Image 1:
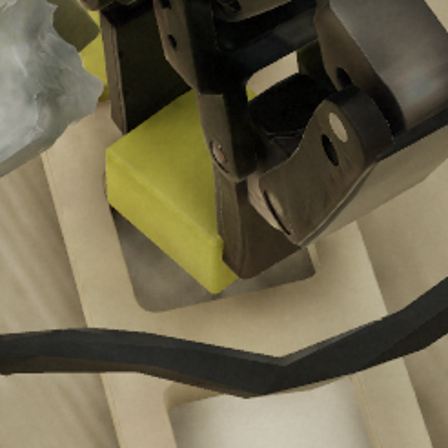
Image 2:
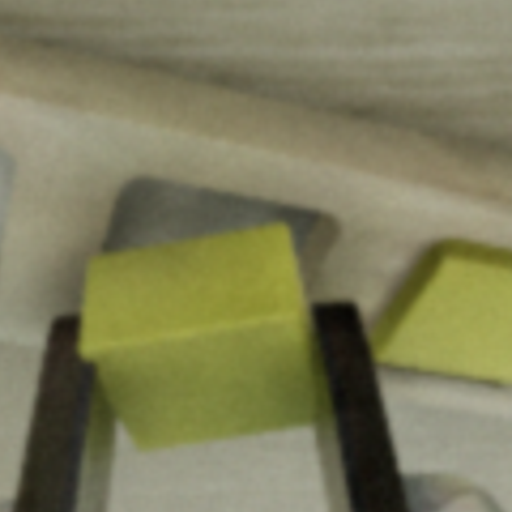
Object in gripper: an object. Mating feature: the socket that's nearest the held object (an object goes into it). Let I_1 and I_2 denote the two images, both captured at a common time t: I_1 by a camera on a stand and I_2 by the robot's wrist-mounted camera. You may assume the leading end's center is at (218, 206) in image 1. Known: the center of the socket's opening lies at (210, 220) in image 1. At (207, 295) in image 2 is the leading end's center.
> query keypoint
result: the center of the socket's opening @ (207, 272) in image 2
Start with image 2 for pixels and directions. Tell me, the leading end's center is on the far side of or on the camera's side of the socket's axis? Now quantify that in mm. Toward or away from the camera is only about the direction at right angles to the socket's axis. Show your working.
Image 2: leading end at (207, 295), socket at (207, 272)
Image 1: leading end at (218, 206), socket at (210, 220)
Let g be the gap along the axis, d the offset away from image 2's camera, and s the offset to the right in image 2
s ≈ 0.0 mm
In image 2 it looks 3.7 mm out along the axis: 0.76 g + 0.65 d = 3.7
In image 1 it looks 1.6 mm across the axis (right is positive): 0.88 d - 0.47 s = 1.6
Solving: g = 3.3 mm, d = 1.8 mm
So: 1.8 mm to the far side
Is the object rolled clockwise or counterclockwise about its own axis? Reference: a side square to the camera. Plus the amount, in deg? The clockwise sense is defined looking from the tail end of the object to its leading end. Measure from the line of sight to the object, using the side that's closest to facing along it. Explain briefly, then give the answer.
Across its leading end, its midline runs from (116, 311) to (301, 279)
Square to the camera, that would run from (112, 300) to (302, 290)
So it's rolled about 11° counterclockwise
So: 11 degrees counterclockwise
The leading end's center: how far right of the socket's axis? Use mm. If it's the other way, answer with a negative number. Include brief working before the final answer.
Leading end at (207, 295), socket at (207, 272)
Gap along the axis ≈ 3.2 mm
Pushed straight in, it lands at (207, 279)
Its miss has a component of 0.3 px right
Scale that way ≈ 6.08 px/mm
Offset = 0.3 / 6.08 = 0.0 mm
So: 0.0
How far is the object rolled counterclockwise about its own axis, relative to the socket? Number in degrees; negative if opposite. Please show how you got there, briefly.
Across its leading end, its midline runs from (116, 311) to (301, 279)
Matched to the socket, that would run from (114, 282) to (296, 307)
So it's rolled about 29° counterclockwise
So: 29
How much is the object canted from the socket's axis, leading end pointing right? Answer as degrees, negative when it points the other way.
-1
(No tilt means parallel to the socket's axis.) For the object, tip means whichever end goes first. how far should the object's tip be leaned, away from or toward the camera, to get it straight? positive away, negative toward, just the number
+3°
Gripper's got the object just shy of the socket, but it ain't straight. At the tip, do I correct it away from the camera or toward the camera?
Away
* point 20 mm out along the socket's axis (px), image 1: (207, 159)
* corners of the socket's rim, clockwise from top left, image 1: (98, 167), (277, 127), (325, 274), (140, 316)
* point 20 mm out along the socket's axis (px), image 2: (208, 382)
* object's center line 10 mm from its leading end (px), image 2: (209, 351)
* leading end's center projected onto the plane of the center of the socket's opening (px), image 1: (218, 215)
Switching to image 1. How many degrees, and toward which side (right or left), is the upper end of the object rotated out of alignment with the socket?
2° to the right
